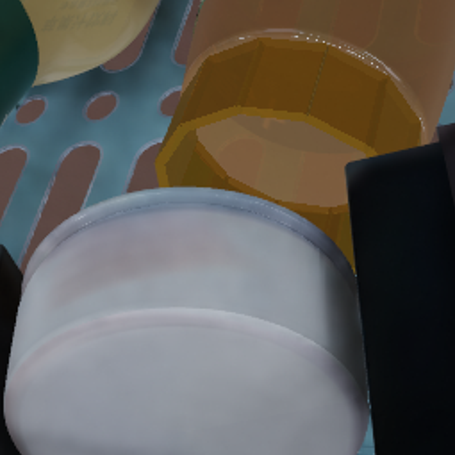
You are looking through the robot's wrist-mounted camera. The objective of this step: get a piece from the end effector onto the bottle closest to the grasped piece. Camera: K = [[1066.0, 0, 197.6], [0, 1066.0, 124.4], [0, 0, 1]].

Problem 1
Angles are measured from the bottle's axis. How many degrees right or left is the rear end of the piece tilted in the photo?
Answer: 13° right.
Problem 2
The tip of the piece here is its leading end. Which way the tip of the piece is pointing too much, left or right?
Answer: It points too much to the left.
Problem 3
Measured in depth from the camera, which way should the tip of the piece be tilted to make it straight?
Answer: Toward the camera
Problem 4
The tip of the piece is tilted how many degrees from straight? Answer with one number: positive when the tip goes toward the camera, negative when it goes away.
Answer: -8°
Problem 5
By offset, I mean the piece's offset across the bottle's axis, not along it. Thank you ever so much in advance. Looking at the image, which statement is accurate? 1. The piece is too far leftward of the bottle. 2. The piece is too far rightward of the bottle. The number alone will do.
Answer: 1
